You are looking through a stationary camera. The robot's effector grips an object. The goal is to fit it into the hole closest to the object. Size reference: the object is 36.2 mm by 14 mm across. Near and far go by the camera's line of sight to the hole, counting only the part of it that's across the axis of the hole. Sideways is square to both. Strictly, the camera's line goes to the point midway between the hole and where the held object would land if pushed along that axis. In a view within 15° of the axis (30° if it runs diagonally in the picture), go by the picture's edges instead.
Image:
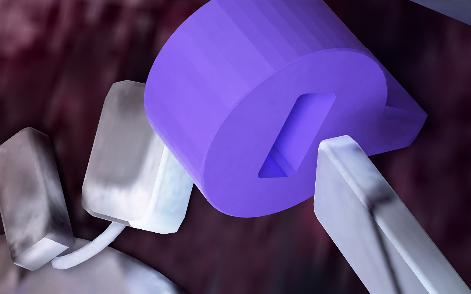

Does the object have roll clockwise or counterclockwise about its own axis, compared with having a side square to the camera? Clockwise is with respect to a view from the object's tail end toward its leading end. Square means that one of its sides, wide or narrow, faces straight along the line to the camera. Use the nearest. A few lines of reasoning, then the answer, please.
Across its leading end, its midline runs from (314, 175) to (346, 168)
Square to the camera, that would run from (316, 182) to (344, 161)
So it's rolled about 32° clockwise
Final answer: clockwise

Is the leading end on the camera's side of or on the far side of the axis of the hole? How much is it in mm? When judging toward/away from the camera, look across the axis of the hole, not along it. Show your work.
Leading end at (330, 172), hole at (296, 136)
Gap along the axis ≈ 19.5 mm
Pushed straight in, it lands at (303, 139)
Its miss has a component of 6.6 px away from the camera
Scale that way ≈ 1.46 px/mm
Offset = 6.6 / 1.46 = 4.5 mm
Final answer: 4.5 mm to the far side

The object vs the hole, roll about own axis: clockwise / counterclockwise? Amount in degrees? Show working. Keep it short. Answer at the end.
Across its leading end, its midline runs from (314, 175) to (346, 168)
Matched to the hole, that would run from (315, 170) to (344, 173)
So it's rolled about 20° counterclockwise
Final answer: 20 degrees counterclockwise

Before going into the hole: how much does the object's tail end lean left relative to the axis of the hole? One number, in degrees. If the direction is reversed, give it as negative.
2

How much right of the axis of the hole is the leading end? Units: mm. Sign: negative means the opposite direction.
1.1

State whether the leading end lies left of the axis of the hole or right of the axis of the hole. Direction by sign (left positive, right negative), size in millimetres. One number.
-1.1

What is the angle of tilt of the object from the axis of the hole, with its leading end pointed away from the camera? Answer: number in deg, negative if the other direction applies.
12

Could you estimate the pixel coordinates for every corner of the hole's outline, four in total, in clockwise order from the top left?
(299, 93), (338, 92), (293, 176), (255, 178)

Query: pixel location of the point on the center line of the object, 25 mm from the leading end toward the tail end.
(358, 210)

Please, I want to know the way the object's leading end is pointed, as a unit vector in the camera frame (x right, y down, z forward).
[-0.39, -0.57, 0.73]

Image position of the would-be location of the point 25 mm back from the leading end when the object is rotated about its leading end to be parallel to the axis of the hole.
(366, 215)
